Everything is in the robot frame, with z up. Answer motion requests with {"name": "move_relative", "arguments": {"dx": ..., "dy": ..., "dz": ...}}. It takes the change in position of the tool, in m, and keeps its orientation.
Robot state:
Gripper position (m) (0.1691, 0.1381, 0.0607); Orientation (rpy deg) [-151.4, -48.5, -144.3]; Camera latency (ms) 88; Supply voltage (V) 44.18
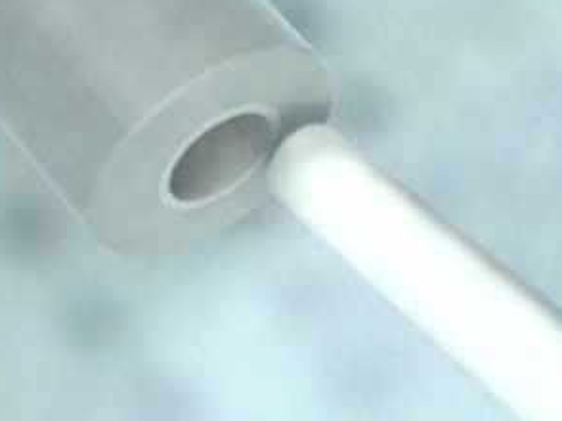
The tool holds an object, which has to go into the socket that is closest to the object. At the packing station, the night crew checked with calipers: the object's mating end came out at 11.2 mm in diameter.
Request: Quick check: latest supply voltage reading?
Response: 44.18 V

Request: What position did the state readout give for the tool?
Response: (0.1691, 0.1381, 0.0607)
